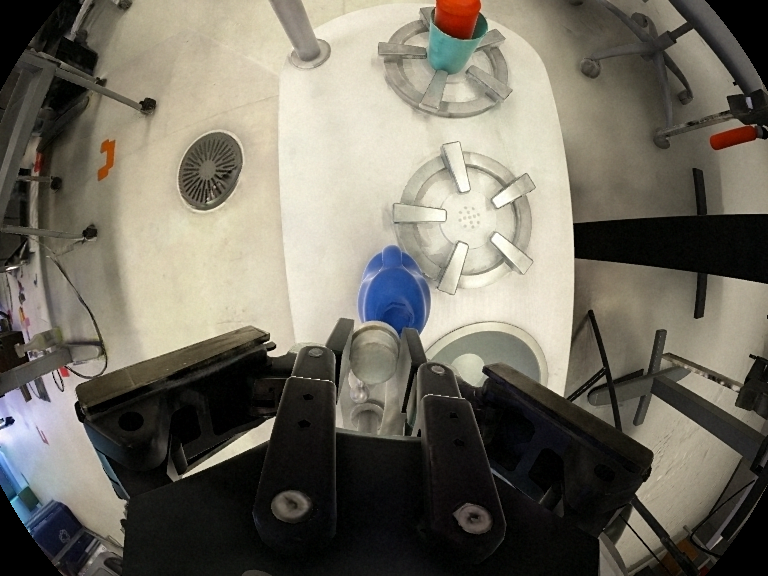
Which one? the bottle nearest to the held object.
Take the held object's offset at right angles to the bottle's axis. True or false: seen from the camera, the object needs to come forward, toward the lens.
True

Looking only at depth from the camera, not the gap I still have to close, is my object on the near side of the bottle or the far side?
It's on the far side.

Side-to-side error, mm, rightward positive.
-11.1 mm
